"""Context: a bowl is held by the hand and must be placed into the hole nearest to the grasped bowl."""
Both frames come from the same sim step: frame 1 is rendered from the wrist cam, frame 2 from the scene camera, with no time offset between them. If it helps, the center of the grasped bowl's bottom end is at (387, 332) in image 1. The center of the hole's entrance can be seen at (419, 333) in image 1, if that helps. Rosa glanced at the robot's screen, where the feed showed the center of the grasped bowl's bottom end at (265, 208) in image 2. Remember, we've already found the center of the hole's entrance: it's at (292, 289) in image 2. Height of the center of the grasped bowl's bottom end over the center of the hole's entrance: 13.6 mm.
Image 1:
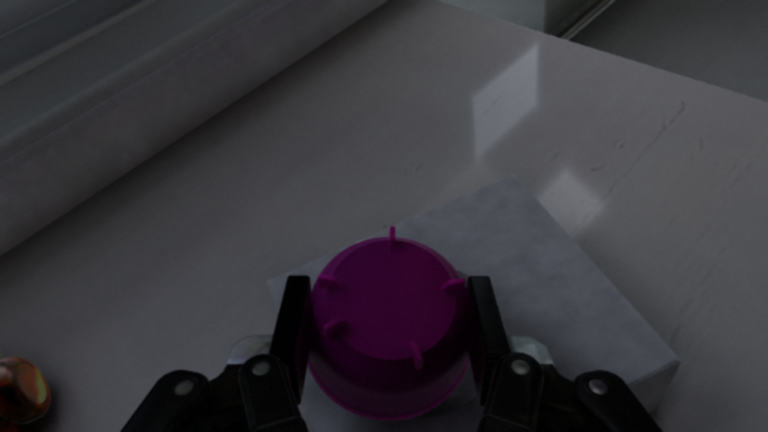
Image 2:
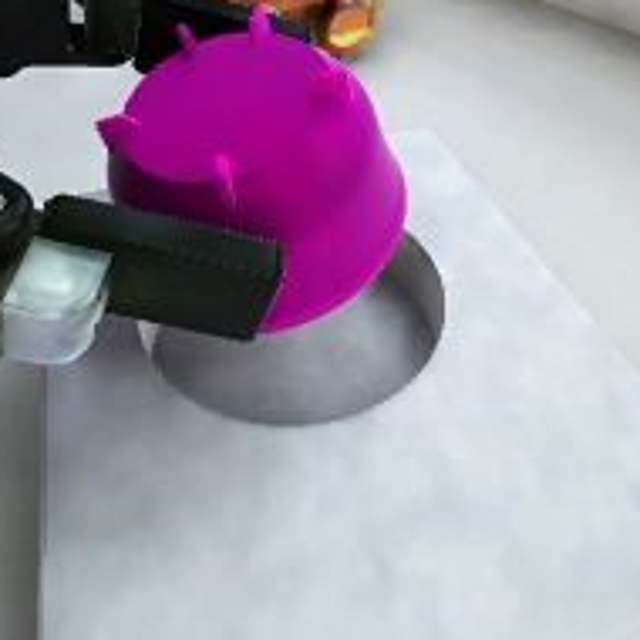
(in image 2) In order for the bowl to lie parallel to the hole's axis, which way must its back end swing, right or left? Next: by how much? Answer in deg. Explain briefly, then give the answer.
Leading end at (265, 208)
30 mm back along its center line: (227, 105)
If it were straight, that would be at (257, 84)
The difference has a component of 30.8 px left
At about 5.43 px/mm, that's 30.8 / 5.43 = 5.7 mm
Its back end leans asin(5.7 / 30) = 11° that way, so its leading end points right
Answer: Right, 11°
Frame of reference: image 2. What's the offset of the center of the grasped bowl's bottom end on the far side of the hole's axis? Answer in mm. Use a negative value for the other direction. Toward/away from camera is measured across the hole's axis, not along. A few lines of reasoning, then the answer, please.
Image 2: leading end at (265, 208), hole at (292, 289)
Image 1: leading end at (387, 332), hole at (419, 333)
Let g be the gap along the axis, d the offset away from image 2's camera, and s the offset to the right in image 2
s ≈ -4.8 mm
In image 2 it looks 16.9 mm out along the axis: 0.69 g + 0.73 d + 0.02 s = 16.9
In image 1 it looks -10.6 mm across the axis (right is positive): -1.0 d + 0.03 s = -10.6
Solving: g = 13.6 mm, d = 10.5 mm
Answer: +10.5
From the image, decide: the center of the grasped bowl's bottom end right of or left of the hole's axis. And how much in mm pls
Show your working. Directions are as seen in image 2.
Leading end at (265, 208), hole at (292, 289)
Gap along the axis ≈ 13.6 mm
Pushed straight in, it lands at (268, 255)
Its miss has a component of 22.0 px left
Scale that way ≈ 4.62 px/mm
Offset = 22.0 / 4.62 = 4.8 mm
Answer: Left, 4.8 mm
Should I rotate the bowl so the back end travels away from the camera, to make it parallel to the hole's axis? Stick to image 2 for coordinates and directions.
Yes
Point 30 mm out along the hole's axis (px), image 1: (407, 289)
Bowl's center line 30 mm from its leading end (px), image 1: (391, 298)
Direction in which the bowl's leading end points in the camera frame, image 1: [-0.03, 0.54, 0.84]
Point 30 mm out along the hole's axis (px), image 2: (288, 175)
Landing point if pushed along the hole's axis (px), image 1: (394, 351)
